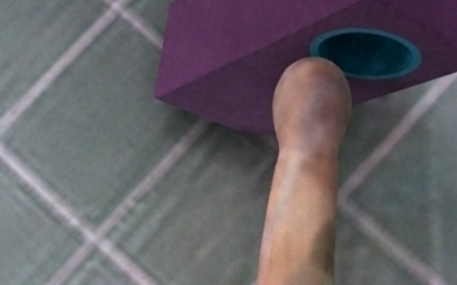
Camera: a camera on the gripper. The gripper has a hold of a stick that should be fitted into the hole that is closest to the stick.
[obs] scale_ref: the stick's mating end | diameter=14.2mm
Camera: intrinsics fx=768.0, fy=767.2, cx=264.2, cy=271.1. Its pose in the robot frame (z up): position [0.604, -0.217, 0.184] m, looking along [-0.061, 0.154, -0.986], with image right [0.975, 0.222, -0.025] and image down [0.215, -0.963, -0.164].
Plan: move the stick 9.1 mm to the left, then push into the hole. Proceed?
No. That move goes the wrong way. Tilt the stick's tail end 7° to the left, pivoting on its leading end. Shift the stick 9.1 mm to the right. Then guide it straight in.
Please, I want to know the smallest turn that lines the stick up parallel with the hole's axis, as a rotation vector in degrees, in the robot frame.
[2, 0, -7]
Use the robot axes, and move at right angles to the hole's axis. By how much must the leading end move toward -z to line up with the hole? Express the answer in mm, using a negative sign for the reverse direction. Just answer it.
-0.3
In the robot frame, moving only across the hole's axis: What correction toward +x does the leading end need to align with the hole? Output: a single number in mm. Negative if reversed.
9.1
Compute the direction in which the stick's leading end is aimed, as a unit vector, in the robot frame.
[-0.19, 0.98, -0.03]
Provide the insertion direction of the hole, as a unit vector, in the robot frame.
[-0.08, 1.00, 0.00]
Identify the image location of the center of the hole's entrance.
(365, 55)
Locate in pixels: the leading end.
(313, 60)
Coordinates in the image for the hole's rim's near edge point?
(369, 32)
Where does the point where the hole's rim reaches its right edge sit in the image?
(412, 61)
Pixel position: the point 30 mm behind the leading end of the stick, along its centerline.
(310, 219)
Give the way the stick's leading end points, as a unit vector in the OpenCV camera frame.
[0.03, -0.98, 0.19]
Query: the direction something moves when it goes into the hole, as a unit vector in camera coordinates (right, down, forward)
[0.14, -0.98, 0.16]
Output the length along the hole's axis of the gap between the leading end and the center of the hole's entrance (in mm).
2.1 mm
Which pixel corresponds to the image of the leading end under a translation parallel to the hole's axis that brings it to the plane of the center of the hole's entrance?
(315, 49)
